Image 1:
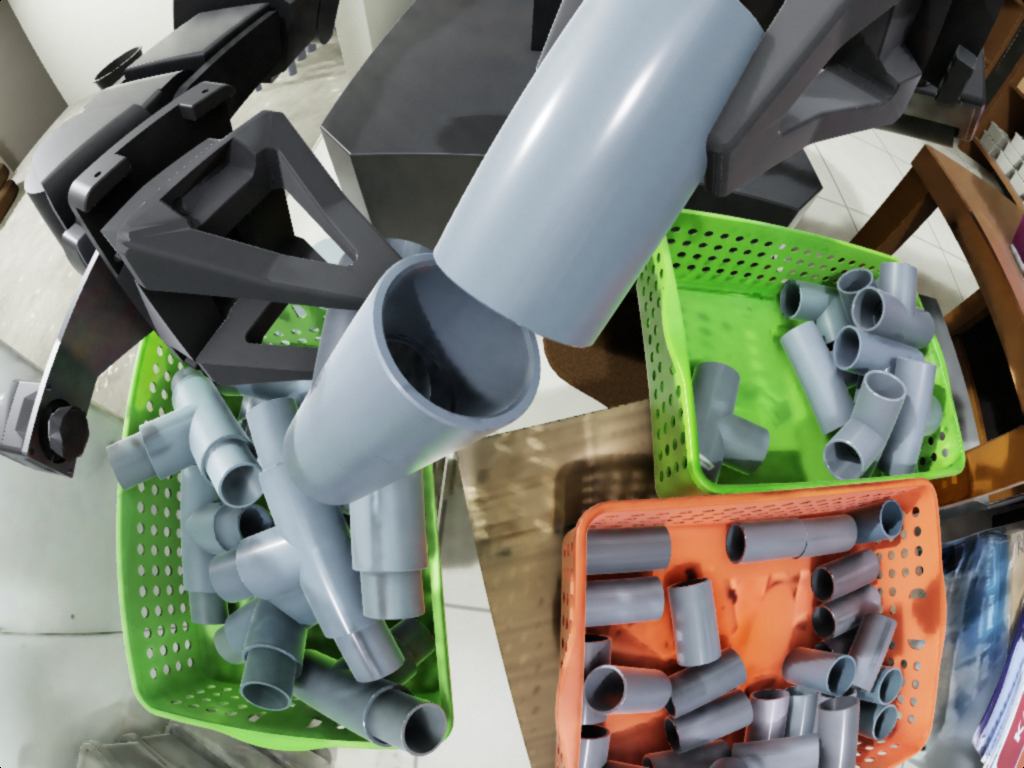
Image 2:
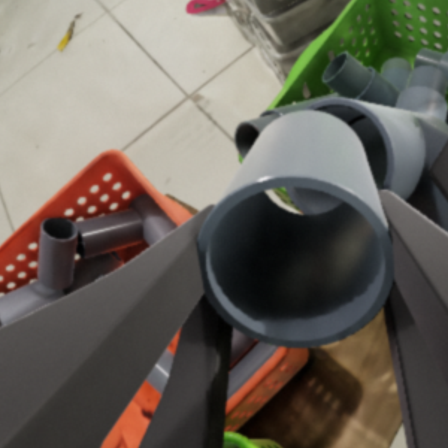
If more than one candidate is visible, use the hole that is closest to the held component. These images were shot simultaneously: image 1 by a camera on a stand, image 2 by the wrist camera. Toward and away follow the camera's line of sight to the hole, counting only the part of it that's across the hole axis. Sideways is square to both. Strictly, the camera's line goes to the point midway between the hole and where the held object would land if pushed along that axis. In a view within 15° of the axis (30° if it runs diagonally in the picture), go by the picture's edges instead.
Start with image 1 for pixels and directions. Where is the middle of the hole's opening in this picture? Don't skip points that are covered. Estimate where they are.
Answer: (464, 333)
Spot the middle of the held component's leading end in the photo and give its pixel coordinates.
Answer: (515, 293)
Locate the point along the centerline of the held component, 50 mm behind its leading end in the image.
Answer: (670, 45)
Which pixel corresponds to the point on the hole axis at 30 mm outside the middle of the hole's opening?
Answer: (573, 241)
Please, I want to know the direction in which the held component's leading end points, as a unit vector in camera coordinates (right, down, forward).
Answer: [-0.49, 0.77, 0.40]
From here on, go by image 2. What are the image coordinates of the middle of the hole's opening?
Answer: (333, 162)
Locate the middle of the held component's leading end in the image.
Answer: (308, 167)
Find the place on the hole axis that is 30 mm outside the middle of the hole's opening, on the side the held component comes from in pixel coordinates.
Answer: (277, 166)
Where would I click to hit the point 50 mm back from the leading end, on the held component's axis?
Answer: (297, 252)
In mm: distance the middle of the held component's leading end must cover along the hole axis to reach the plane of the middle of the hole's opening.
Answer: 14.9 mm
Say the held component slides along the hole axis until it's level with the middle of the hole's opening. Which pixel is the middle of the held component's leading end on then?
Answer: (333, 165)
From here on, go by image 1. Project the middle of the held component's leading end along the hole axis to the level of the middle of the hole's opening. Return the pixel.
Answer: (468, 333)
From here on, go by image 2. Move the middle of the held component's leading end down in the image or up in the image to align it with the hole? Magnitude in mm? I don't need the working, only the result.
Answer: Up, 0.8 mm
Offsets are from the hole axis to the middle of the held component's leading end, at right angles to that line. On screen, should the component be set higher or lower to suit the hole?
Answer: higher
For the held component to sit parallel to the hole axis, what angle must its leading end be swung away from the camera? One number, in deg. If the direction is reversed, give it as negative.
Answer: -26
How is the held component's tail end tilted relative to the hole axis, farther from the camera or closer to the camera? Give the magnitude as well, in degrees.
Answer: Closer, 26 degrees
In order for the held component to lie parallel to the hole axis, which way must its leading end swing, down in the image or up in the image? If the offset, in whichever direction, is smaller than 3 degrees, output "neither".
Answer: Down
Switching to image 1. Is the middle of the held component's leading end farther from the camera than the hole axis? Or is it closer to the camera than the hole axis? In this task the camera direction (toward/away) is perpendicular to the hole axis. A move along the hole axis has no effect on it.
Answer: Farther
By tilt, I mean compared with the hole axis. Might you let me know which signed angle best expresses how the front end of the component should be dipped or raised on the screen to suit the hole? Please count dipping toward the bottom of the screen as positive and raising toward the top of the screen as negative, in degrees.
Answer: -19°
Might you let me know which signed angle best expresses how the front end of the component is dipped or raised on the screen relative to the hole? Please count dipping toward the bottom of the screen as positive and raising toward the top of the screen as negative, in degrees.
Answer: +19°
